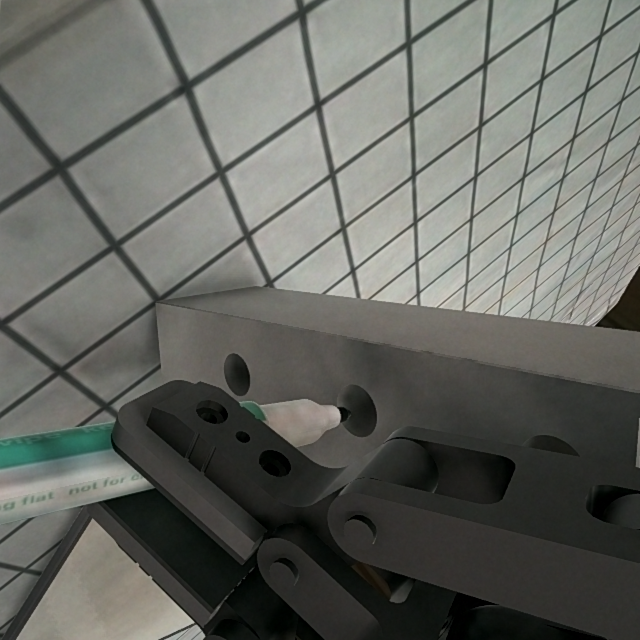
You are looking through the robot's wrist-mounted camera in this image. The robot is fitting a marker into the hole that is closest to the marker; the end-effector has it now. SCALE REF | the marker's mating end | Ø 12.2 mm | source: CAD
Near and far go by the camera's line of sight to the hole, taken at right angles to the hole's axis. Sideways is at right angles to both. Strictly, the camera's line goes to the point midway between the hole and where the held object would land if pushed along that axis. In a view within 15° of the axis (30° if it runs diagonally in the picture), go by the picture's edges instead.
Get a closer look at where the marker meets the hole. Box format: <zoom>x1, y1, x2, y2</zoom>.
<zoom>230, 300, 400, 470</zoom>
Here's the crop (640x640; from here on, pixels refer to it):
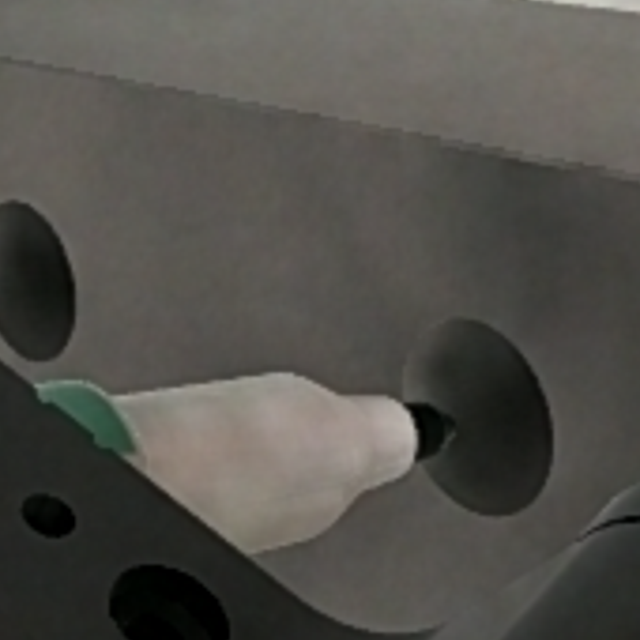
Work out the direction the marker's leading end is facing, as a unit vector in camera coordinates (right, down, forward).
[0.73, -0.03, 0.68]
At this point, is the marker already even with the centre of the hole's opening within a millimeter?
Yes
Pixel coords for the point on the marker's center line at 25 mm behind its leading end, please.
[198, 474]
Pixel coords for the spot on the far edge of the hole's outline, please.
[411, 442]
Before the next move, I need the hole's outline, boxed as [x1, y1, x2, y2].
[401, 318, 553, 516]
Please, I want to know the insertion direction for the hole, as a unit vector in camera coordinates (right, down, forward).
[0.71, -0.16, 0.68]
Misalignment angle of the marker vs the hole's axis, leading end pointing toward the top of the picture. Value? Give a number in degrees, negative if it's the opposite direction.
-7
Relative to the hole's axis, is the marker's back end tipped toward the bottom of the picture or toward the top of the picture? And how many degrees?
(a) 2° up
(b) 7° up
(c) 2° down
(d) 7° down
b
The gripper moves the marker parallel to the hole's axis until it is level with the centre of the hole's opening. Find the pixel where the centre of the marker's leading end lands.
[455, 423]
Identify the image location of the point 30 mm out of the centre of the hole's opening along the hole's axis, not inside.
[173, 536]
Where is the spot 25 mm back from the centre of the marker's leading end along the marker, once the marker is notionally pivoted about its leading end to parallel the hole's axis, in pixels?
[205, 521]
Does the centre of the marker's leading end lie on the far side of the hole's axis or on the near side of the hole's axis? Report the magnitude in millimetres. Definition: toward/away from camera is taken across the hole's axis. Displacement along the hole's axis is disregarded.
Far side, 2 mm
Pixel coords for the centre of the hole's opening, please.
[475, 417]
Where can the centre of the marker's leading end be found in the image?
[451, 424]
